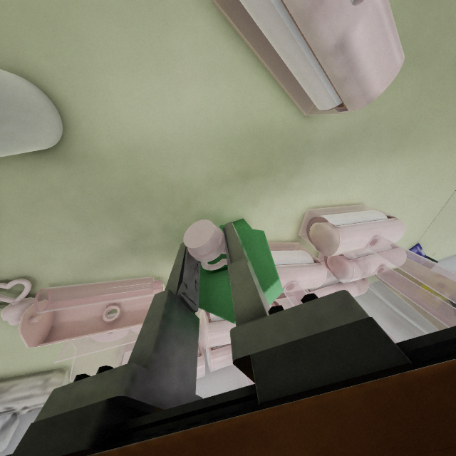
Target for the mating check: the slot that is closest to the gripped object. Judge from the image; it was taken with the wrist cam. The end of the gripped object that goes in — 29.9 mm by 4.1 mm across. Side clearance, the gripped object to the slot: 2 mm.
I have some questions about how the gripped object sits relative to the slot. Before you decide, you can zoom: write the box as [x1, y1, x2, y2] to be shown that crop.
[190, 210, 290, 310]
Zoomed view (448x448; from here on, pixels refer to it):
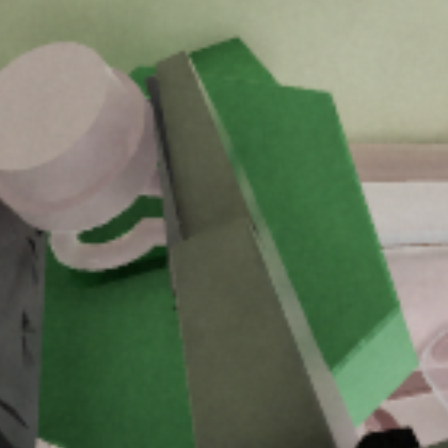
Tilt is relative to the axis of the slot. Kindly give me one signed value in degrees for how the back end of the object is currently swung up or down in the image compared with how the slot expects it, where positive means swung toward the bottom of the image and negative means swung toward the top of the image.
-4°
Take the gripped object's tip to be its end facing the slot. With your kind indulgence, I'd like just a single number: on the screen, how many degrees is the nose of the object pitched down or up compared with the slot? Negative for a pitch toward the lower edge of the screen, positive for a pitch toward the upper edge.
-4°
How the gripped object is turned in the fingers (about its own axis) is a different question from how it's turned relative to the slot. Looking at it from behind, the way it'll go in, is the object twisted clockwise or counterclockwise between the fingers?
clockwise
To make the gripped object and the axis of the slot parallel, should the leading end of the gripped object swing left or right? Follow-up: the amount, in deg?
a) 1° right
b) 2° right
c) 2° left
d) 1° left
c
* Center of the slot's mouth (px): (162, 244)
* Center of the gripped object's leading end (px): (162, 246)
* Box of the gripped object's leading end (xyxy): [92, 219, 234, 273]
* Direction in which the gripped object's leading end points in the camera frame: [0.37, 0.59, 0.71]
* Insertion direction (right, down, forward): [0.34, 0.54, 0.77]
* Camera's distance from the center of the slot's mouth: 12.3 cm
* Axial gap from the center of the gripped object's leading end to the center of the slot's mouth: 2.6 mm
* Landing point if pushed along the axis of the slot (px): (167, 252)
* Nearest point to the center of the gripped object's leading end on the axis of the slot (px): (156, 237)
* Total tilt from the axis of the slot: 5°
